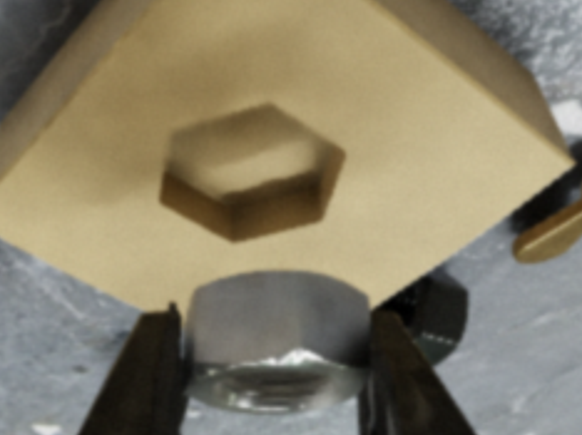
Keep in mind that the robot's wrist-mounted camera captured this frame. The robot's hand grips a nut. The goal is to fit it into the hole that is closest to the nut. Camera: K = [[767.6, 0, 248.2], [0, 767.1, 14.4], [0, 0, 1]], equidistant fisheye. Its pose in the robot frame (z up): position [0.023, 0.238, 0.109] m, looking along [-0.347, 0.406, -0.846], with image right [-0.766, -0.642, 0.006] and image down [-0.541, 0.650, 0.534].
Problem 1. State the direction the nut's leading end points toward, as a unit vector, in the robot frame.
[0.14, -0.15, -0.98]

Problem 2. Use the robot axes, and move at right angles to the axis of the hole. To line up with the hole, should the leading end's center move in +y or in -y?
-y

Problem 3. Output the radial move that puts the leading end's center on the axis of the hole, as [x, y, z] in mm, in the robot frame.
[6.0, -2.3, 0.0]

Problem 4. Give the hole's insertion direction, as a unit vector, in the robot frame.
[0.00, 0.00, -1.00]

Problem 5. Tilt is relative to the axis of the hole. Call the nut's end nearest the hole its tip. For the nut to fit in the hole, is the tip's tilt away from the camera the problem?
No

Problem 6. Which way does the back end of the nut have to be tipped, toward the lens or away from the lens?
Toward the lens

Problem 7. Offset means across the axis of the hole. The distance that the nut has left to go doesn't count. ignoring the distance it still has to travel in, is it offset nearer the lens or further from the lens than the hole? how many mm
further from the lens, 5.7 mm

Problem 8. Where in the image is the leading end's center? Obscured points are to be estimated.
[273, 304]

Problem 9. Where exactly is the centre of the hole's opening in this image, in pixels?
[250, 179]

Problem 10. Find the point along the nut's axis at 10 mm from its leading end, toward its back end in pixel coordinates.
[276, 371]

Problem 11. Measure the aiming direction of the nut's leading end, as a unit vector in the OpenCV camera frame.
[-0.02, -0.70, 0.72]

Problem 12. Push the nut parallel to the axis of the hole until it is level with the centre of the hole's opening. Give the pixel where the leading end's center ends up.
[269, 204]
